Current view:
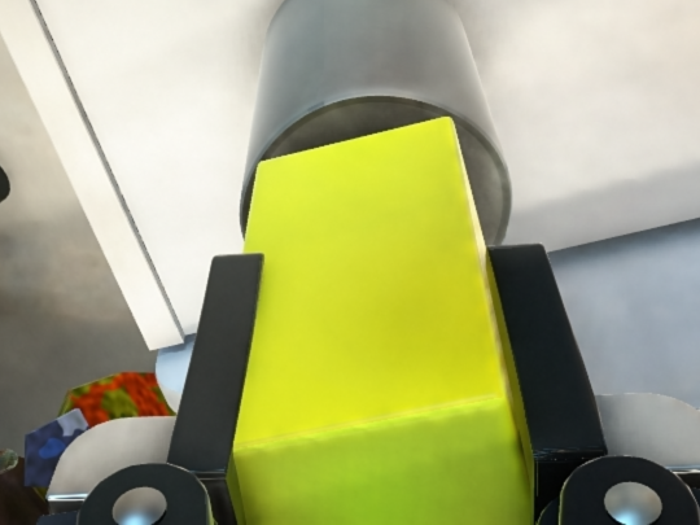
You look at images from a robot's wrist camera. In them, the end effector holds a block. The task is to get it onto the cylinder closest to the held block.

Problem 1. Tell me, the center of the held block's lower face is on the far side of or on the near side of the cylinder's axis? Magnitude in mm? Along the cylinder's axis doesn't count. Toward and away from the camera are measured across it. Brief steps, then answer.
Leading end at x=377, y=219, cylinder at x=375, y=213
Gap along the axis ≈ 7.6 mm
Pushed straight on, it lands at x=375, y=194
Its miss has a component of 19.3 px to the near side
Scale that way ≈ 5.34 px/mm
Offset = 19.3 / 5.34 = 3.6 mm
Answer: Near side, 3.6 mm
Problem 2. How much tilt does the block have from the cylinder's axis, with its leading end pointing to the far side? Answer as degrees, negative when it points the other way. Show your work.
Leading end at x=377, y=219
50 mm back along its center line: x=386, y=455
If it were straight, that would be at x=395, y=464
The difference has a component of 8.5 px to the near side
At about 6.68 px/mm, that's 8.5 / 6.68 = 1.3 mm
Its back end leans asin(1.3 / 50) = 1° that way, so its leading end points to the far side
Answer: 1
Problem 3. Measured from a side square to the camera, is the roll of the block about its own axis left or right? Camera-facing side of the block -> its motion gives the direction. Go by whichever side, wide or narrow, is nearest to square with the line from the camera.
Left
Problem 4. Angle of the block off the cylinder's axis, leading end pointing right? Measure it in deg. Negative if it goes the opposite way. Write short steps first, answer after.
Leading end at x=377, y=219
50 mm back along its center line: x=386, y=455
If it were straight, that would be at x=395, y=464
The difference has a component of 8.0 px left
At about 9.12 px/mm, that's 8.0 / 9.12 = 0.9 mm
Its back end leans asin(0.9 / 50) = 1° that way, so its leading end points right
Answer: 1
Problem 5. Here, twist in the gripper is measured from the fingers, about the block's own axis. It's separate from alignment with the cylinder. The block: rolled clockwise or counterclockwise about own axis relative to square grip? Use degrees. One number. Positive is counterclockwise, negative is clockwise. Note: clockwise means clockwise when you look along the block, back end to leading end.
11
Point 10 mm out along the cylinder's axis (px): x=377, y=248
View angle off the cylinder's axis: 32 deg
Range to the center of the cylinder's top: 16.8 cm
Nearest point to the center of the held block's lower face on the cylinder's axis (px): x=377, y=239
